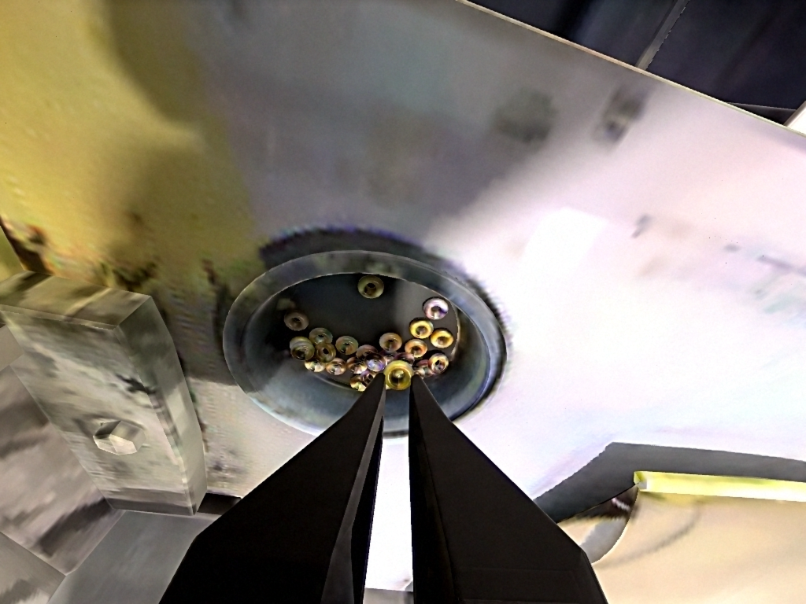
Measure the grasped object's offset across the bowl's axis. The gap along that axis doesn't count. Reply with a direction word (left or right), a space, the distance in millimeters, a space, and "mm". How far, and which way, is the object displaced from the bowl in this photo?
right 12.5 mm

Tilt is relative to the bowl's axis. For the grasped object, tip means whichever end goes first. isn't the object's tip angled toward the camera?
no

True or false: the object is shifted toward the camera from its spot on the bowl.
True

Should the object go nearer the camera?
No

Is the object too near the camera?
Yes
